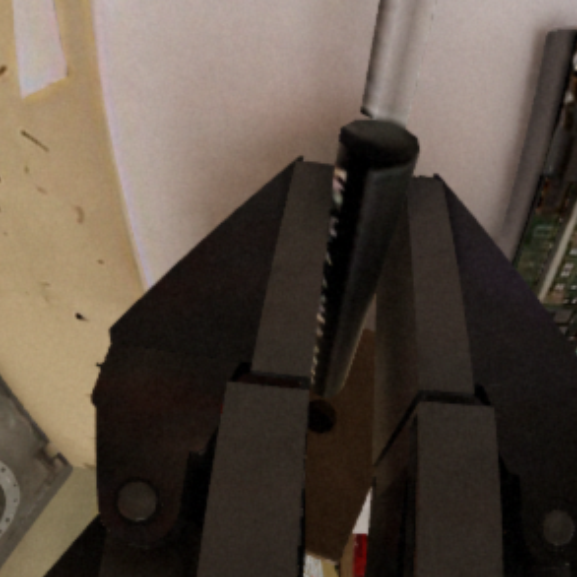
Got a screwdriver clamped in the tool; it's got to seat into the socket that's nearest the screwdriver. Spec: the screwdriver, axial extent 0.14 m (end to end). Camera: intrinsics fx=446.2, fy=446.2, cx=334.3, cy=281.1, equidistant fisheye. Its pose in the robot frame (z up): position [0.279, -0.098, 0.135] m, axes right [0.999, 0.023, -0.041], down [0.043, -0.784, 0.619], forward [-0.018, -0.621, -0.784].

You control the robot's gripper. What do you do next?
It's lined up and straight, so guide it straight in.
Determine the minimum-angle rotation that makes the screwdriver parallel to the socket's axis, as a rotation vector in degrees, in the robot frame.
[1, 0, 1]
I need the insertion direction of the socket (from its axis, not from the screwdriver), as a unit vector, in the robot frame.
[-0.08, -0.97, -0.24]
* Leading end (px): (325, 378)
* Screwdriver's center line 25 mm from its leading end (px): (337, 325)
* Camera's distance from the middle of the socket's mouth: 14.1 cm
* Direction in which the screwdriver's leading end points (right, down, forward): [-0.11, 0.62, 0.78]
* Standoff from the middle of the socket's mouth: 29 mm
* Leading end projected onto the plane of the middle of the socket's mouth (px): (318, 417)
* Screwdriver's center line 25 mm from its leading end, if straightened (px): (334, 327)
